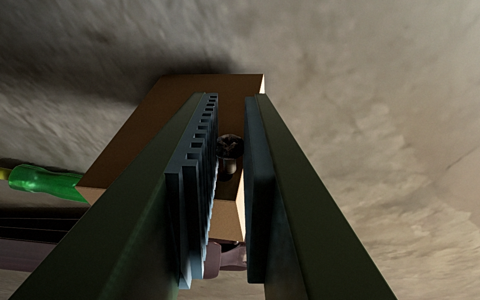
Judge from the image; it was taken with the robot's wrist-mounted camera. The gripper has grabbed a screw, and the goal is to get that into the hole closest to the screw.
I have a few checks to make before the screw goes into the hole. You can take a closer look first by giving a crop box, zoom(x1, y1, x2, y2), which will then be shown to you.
zoom(180, 120, 280, 220)
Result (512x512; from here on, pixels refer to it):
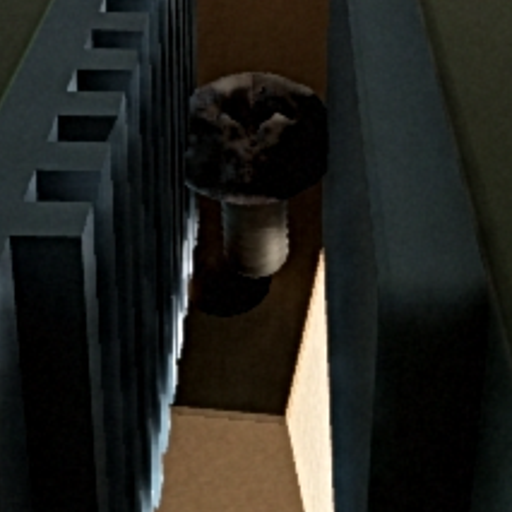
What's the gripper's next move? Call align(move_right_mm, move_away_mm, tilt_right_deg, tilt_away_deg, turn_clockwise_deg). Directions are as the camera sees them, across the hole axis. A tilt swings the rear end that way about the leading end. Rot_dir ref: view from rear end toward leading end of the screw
align(-2.1, -0.3, -6, 2, 0)
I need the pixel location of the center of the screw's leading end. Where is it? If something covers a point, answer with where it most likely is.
(256, 255)
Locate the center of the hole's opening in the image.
(229, 283)
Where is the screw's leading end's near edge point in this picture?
(261, 280)
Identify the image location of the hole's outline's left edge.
(187, 292)
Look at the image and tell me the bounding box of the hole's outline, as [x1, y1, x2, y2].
[187, 251, 270, 316]
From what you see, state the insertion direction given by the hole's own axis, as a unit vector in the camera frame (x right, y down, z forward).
[0.10, 0.71, 0.70]
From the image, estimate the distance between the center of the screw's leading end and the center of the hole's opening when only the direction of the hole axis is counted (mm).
2 mm
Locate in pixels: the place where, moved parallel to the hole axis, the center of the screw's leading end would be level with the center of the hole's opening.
(259, 272)
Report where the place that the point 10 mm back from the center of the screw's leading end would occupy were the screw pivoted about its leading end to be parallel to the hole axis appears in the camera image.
(235, 148)
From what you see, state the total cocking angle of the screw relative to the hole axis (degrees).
6.1°
